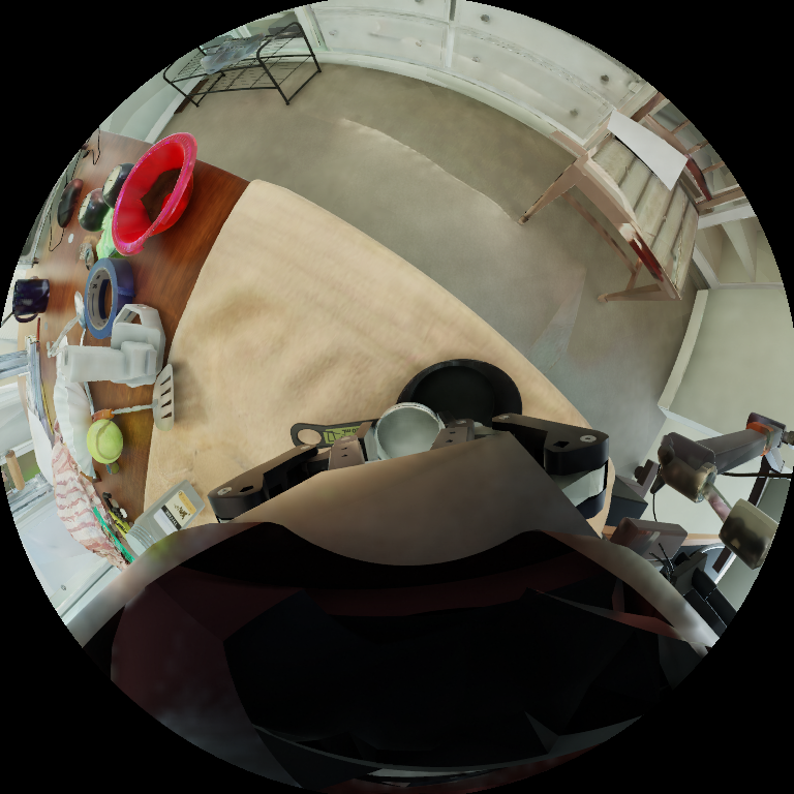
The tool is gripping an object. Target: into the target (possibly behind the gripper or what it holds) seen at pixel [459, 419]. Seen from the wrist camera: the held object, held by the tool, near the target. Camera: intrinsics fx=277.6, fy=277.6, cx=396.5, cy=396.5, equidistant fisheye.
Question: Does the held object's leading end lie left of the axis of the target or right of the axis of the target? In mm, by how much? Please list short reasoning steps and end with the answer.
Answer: Leading end at [409, 433], target at [459, 419]
Gap along the axis ≈ 14.6 mm
Pushed straight in, it lands at [409, 426]
Its miss has a component of 50.0 px left
Scale that way ≈ 1.48 px/mm
Offset = 50.0 / 1.48 = 33.8 mm
Answer: 33.8 mm left

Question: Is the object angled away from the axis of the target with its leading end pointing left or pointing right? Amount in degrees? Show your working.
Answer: Leading end at [409, 433]
10 mm back along its center line: [409, 440]
If it were straight, that would be at [409, 439]
The difference has a component of 0.1 px left
At about 1.67 px/mm, that's 0.1 / 1.67 = 0.1 mm
Its rear end leans asin(0.1 / 10) = 1° that way, so its leading end points right
Answer: 1° right
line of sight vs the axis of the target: 20°
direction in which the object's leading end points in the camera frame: [0.06, -0.25, 0.97]
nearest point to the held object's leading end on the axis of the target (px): [463, 426]
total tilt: 1°
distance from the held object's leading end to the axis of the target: 34.0 mm
